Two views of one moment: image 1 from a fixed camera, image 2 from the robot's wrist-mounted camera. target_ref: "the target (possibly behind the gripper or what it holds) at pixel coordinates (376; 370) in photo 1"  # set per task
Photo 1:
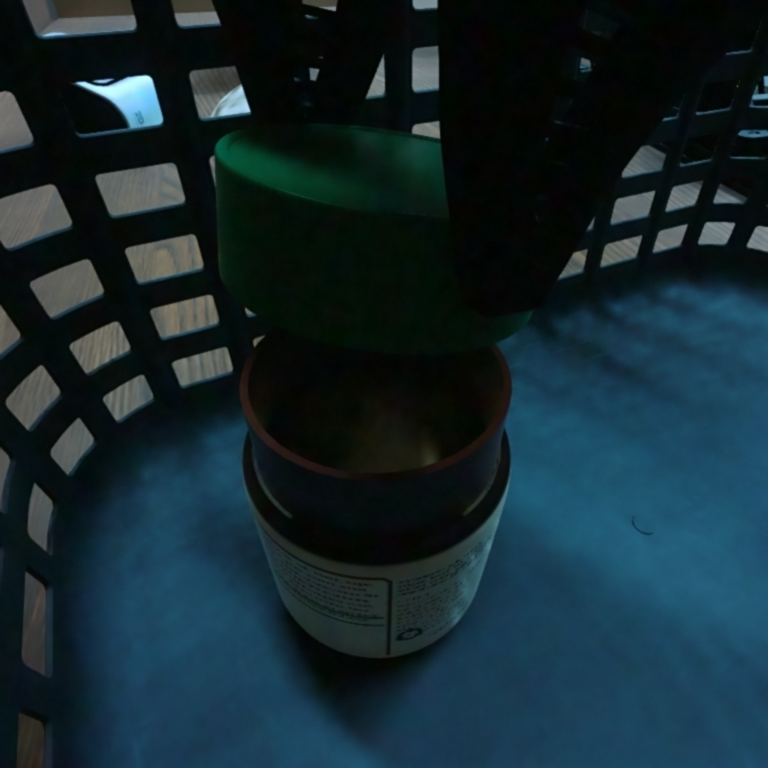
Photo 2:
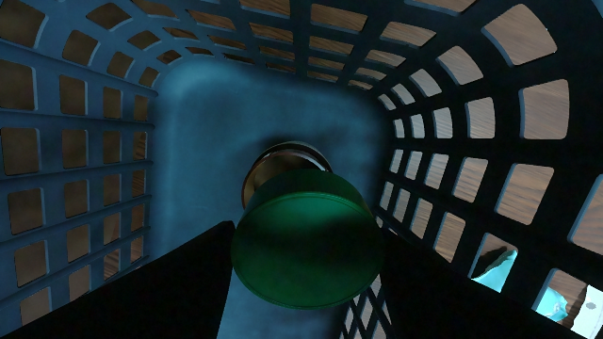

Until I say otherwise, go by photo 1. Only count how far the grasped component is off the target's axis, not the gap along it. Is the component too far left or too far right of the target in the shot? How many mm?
Right, 1.0 mm
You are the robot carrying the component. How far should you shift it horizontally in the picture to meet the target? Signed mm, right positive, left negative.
-1.0 mm
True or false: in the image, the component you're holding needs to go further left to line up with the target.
True
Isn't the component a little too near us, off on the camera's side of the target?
No
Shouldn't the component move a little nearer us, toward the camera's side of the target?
Yes
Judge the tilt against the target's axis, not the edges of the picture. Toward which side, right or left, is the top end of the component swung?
right
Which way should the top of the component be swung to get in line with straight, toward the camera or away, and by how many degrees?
Toward the camera, 7°
